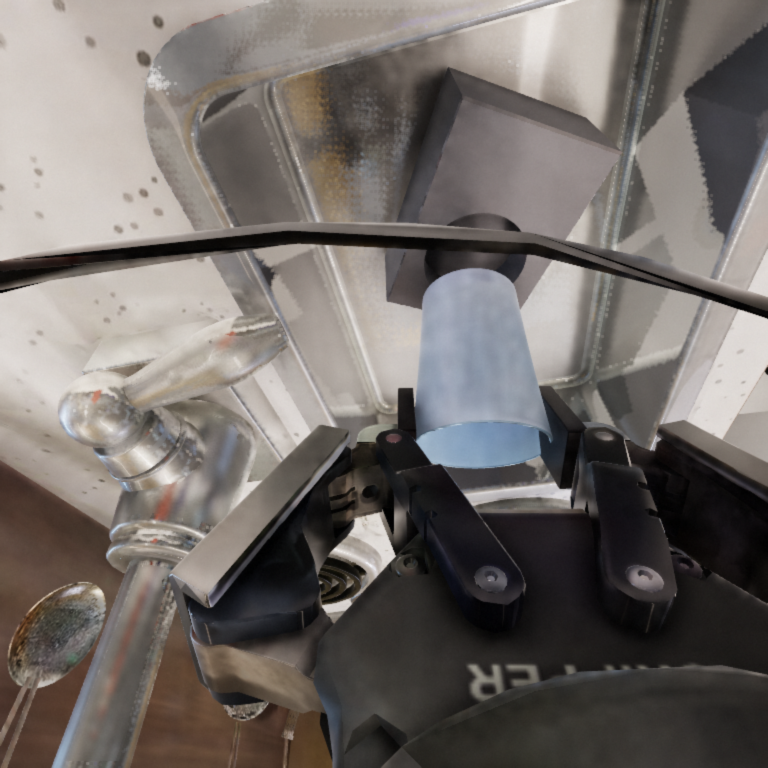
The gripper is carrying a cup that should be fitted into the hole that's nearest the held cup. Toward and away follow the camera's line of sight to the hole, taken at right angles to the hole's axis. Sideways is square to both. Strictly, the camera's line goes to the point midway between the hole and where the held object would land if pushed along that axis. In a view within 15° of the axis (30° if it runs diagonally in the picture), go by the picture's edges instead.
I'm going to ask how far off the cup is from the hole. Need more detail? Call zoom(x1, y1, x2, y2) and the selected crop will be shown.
zoom(260, 80, 620, 440)
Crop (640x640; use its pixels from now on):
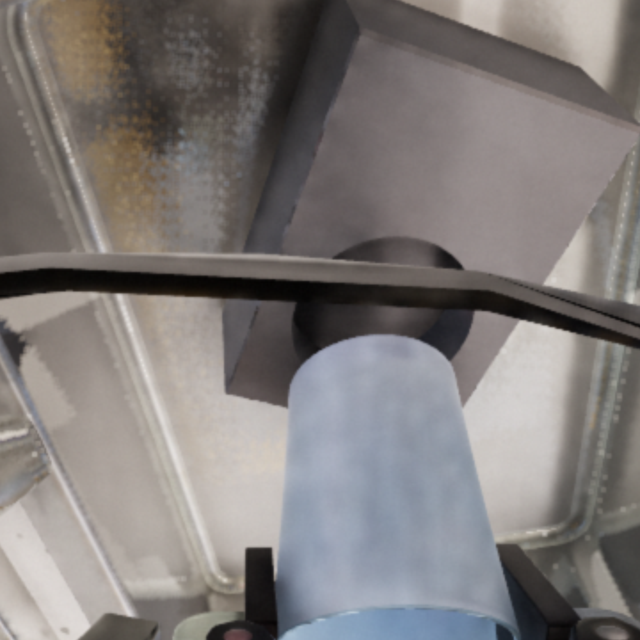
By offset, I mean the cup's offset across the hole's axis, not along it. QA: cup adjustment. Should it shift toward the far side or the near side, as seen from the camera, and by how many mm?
Near side, 8.9 mm
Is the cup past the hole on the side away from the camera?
Yes
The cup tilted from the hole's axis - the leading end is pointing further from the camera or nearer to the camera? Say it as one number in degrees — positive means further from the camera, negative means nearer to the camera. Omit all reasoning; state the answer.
-13
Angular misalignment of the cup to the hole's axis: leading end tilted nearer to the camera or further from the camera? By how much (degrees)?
nearer, 13 degrees
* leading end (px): (370, 388)
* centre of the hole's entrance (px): (382, 323)
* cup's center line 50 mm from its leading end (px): (385, 579)
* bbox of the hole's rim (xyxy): [291, 236, 474, 396]
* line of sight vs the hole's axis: 34 degrees
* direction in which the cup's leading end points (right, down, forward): [0.03, -0.88, 0.47]
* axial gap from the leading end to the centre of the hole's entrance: 11.2 mm
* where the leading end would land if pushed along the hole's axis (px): (363, 361)
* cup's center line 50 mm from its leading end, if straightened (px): (409, 542)
